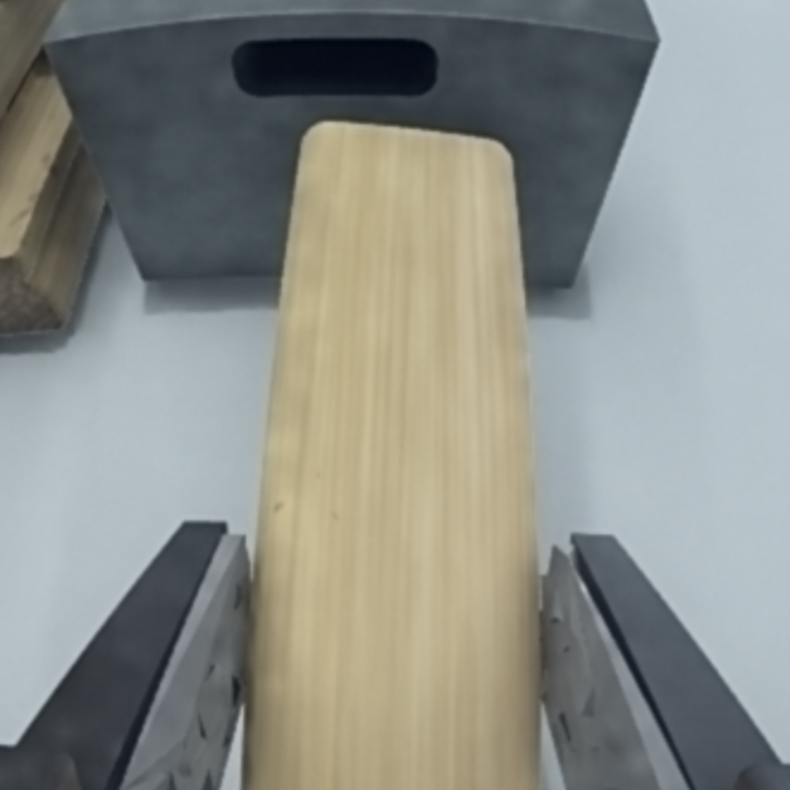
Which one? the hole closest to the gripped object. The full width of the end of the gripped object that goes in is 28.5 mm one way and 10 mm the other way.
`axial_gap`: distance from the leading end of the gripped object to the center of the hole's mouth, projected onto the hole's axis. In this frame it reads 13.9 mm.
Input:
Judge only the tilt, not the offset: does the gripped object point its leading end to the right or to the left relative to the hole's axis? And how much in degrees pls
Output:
0 degrees
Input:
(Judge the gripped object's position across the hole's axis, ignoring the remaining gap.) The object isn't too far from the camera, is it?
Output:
Yes, it is.
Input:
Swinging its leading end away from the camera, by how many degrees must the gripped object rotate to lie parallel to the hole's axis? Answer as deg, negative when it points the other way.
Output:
-1
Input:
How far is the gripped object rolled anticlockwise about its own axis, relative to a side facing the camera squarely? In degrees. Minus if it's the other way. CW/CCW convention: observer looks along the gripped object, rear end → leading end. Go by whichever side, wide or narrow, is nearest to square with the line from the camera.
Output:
-7
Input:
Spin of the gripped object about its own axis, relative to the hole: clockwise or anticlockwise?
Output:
Clockwise
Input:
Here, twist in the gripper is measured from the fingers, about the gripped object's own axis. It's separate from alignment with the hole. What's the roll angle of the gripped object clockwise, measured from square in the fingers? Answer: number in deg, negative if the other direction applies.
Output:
+5
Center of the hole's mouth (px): (334, 67)
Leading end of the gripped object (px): (406, 150)
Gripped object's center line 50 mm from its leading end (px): (399, 470)
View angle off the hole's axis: 36 degrees
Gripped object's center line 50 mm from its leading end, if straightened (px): (396, 472)
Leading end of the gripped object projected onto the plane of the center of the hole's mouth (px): (408, 92)
